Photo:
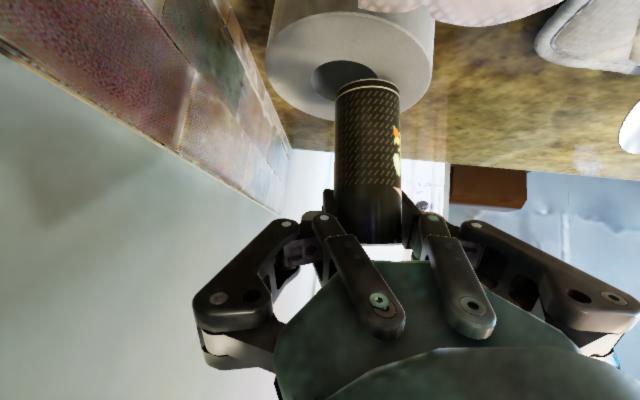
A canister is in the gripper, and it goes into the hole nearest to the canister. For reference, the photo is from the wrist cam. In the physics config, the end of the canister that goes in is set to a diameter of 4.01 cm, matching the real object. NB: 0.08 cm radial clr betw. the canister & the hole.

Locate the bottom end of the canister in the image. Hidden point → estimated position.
(366, 96)

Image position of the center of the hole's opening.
(344, 84)

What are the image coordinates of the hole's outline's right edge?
(379, 87)

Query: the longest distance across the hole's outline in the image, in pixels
69 px

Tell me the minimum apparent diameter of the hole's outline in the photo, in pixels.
43 px

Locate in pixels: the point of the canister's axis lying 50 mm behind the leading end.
(367, 174)

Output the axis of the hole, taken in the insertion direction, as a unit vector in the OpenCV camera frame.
[0.13, -0.98, 0.17]

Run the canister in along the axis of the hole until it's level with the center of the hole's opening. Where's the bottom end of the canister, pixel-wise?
(366, 91)

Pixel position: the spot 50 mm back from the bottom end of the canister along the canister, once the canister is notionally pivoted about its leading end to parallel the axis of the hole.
(358, 172)

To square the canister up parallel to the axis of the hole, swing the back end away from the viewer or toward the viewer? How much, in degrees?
Toward, 4 degrees

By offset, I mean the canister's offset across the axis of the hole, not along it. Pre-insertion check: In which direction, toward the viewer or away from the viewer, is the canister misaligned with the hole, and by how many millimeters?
Away from the viewer, 5.8 mm

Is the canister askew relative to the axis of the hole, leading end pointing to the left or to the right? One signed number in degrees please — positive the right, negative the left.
-7

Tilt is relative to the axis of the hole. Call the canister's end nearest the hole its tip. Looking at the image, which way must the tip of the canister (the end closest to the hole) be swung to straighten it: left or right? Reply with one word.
right
